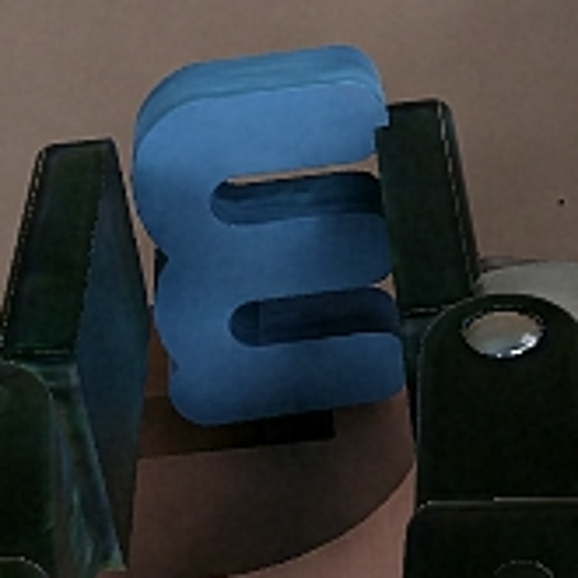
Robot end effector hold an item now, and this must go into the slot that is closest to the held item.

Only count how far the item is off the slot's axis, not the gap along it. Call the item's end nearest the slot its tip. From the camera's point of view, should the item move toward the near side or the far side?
Toward the near side.
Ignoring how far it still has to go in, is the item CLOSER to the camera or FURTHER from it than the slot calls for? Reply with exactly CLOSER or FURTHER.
FURTHER
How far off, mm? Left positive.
-9.1 mm
